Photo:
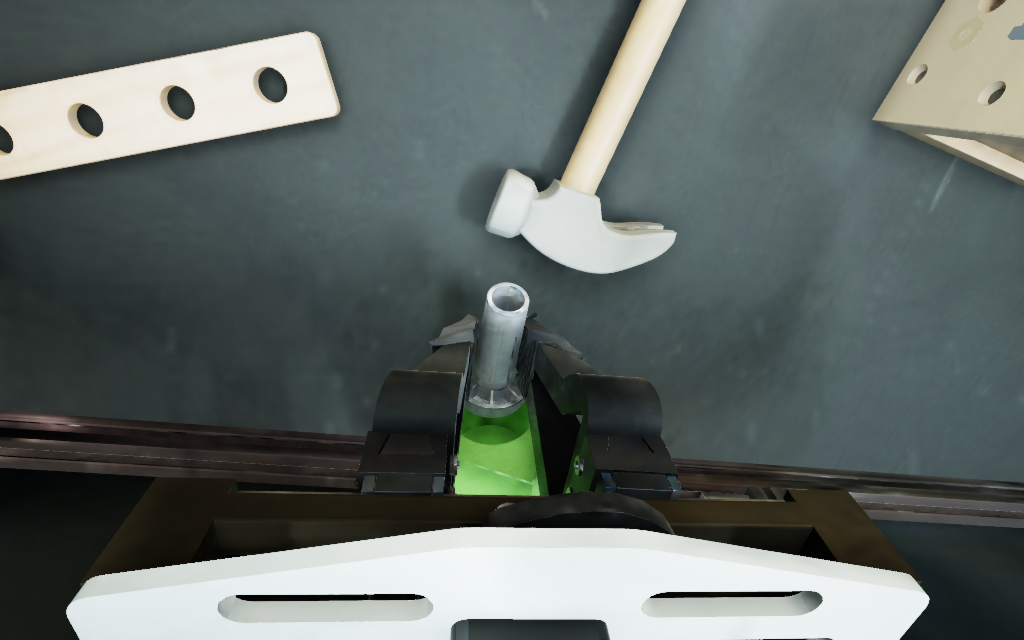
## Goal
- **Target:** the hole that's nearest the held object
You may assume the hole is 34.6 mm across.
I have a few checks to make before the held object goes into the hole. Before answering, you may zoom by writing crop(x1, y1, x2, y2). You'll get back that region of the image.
crop(370, 230, 640, 500)
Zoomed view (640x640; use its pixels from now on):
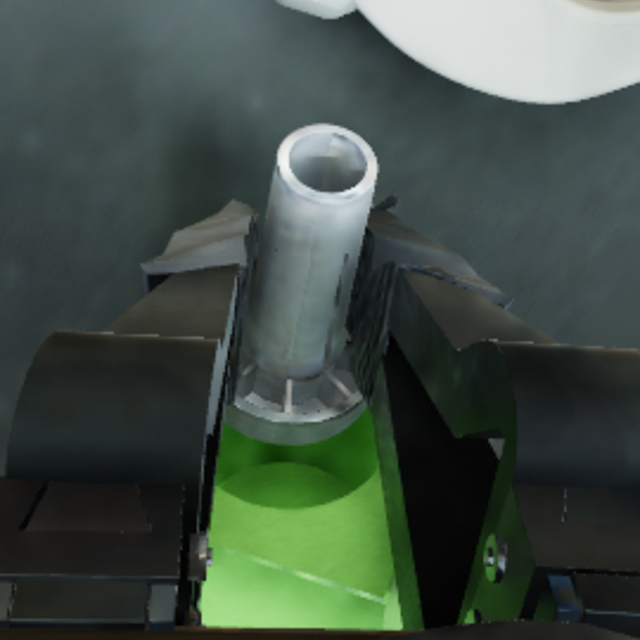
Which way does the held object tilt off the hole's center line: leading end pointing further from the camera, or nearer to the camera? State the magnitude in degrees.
12° further
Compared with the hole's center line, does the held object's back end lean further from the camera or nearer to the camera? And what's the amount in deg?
12° nearer
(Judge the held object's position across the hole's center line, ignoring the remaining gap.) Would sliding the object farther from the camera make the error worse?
Yes
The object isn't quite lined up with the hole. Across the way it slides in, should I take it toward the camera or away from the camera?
toward
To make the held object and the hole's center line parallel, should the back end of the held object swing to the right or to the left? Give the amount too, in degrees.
5° left
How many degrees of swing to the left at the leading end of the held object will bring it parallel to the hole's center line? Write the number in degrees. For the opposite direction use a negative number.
-5
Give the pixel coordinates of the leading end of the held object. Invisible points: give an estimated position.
(285, 365)
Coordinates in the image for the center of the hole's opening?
(288, 422)
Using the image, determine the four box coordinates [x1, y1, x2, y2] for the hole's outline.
[185, 347, 390, 508]
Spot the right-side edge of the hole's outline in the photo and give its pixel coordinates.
(391, 426)
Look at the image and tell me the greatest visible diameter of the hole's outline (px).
205
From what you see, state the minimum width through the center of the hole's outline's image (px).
161
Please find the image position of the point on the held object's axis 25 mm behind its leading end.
(302, 285)
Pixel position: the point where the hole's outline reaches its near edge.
(285, 509)
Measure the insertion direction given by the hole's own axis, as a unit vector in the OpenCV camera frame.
[-0.05, 0.76, 0.65]
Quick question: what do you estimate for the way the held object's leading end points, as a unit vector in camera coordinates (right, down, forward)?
[-0.14, 0.60, 0.79]
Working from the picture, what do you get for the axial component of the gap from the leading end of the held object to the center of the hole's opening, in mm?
3.4
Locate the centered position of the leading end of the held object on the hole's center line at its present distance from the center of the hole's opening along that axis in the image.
(289, 409)
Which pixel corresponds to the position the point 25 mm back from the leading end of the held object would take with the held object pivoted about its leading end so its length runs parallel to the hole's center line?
(290, 259)
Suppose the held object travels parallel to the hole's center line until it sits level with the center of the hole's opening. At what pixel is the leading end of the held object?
(285, 378)
